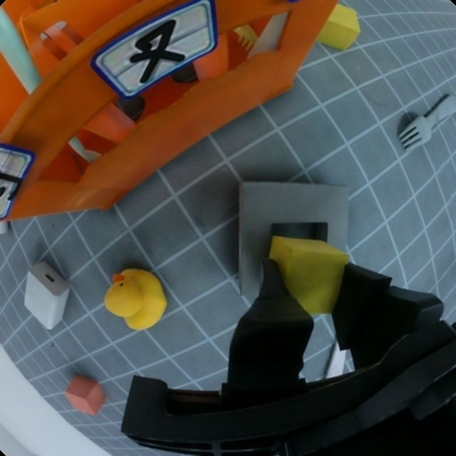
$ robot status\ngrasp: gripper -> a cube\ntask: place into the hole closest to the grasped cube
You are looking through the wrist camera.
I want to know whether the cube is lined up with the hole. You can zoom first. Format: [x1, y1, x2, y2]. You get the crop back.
[210, 190, 350, 330]
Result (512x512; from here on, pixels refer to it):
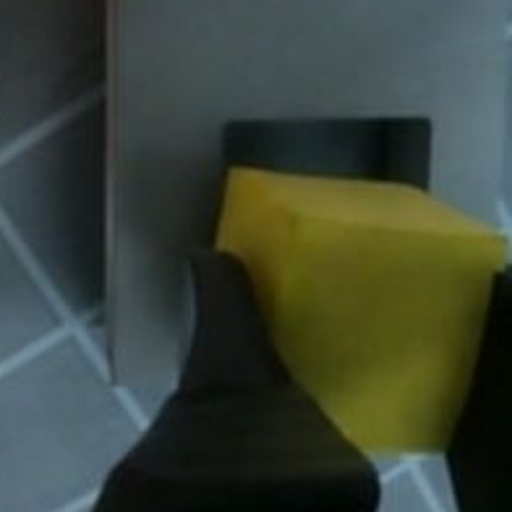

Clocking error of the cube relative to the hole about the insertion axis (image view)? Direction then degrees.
CW 8 deg

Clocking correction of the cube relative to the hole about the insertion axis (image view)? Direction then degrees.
CCW 8 deg

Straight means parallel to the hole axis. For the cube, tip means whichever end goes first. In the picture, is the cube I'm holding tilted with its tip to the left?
Yes

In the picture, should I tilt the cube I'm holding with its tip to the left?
No

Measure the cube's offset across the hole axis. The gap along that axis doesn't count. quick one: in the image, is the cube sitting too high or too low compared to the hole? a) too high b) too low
b

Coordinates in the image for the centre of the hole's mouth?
(326, 229)

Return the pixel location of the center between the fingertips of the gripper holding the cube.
(322, 293)

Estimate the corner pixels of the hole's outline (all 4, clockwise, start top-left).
(221, 115), (432, 117), (416, 330), (213, 340)

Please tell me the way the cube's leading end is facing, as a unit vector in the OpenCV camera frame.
[-0.01, -0.14, 0.99]

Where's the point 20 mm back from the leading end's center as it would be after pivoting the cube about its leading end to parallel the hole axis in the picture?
(338, 307)

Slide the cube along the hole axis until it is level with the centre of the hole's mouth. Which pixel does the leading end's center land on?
(300, 268)

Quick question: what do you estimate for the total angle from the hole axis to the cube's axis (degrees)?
2 degrees
